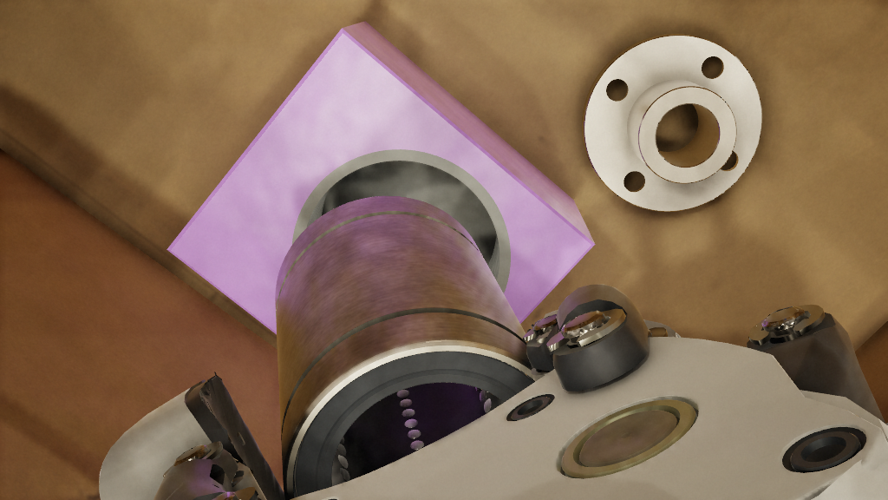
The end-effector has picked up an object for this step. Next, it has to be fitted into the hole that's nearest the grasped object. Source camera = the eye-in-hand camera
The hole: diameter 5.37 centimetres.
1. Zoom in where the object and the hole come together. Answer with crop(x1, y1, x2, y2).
crop(200, 10, 690, 500)
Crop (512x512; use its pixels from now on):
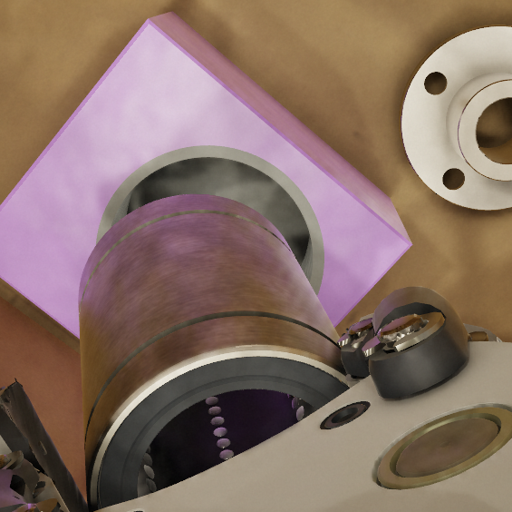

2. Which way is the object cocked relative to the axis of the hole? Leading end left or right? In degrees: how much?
left, 14°

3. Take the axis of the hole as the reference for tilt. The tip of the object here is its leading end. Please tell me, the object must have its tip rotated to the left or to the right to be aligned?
To the right.

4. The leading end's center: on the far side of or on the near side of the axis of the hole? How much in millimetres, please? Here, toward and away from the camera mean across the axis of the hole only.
far side, 1.1 mm

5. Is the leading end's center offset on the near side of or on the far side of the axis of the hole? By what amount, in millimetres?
far side, 1.1 mm

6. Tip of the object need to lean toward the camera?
No

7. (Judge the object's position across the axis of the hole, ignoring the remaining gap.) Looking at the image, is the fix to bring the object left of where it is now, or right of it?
The fix is to bring it right.

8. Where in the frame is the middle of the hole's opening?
(209, 259)

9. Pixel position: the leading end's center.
(190, 297)

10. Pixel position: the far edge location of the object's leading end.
(162, 391)

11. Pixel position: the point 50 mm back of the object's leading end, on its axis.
(224, 416)

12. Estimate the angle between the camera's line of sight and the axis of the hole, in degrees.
17°

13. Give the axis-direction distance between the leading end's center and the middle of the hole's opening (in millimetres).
29.5 mm

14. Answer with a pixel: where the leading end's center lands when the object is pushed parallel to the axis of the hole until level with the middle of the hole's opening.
(201, 260)
